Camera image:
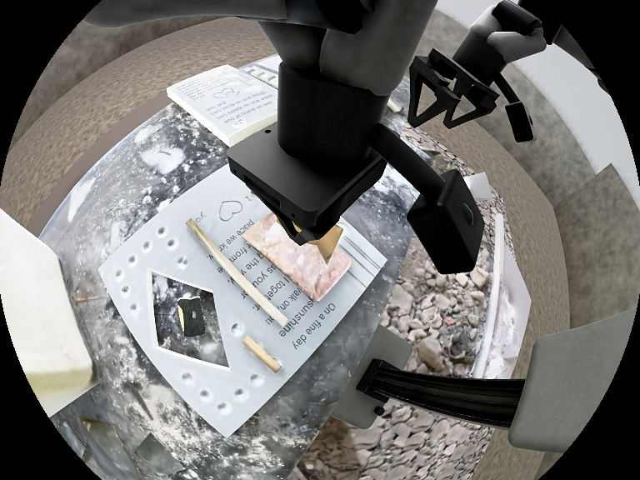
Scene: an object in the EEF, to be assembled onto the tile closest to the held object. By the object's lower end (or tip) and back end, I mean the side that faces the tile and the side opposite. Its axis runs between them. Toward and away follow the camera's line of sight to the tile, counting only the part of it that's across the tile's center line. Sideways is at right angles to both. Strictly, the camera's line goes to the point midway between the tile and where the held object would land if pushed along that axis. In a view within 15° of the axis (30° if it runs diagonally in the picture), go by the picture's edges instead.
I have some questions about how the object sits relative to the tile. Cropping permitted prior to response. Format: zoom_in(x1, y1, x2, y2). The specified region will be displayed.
zoom_in(200, 180, 420, 400)
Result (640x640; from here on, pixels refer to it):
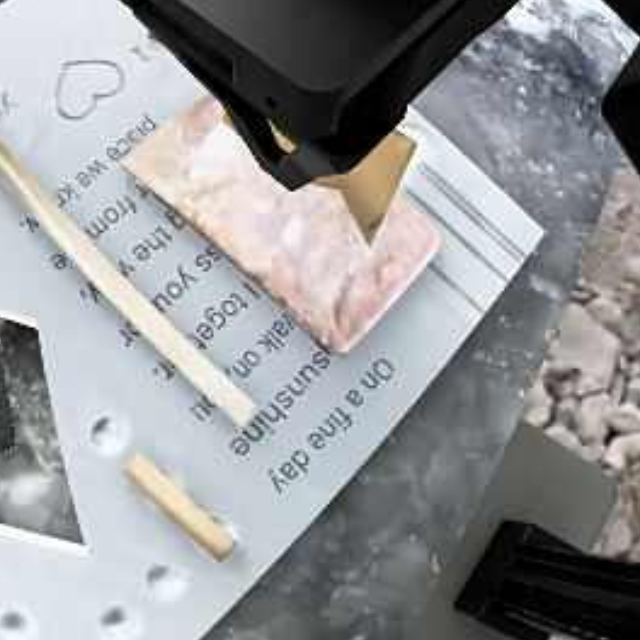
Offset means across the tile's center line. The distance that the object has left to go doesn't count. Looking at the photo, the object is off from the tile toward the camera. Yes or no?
No
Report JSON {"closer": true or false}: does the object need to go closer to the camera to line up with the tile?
{"closer": true}
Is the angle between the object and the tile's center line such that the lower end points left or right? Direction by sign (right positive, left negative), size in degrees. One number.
6
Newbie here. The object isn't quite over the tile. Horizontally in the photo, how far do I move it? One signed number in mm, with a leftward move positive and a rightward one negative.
+3.8 mm
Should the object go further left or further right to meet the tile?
left
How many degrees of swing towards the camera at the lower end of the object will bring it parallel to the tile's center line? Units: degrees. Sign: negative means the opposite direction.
-3
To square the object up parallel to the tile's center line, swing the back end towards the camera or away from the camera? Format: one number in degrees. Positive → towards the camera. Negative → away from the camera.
3
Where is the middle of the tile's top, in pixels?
(286, 199)
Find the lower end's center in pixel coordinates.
(327, 136)
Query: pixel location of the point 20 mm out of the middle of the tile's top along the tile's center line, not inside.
(295, 178)
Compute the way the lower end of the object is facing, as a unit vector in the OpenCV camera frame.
[-0.16, 0.48, 0.86]
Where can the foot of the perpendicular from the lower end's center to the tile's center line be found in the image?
(305, 154)
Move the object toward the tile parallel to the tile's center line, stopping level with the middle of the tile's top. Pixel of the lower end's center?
(305, 182)
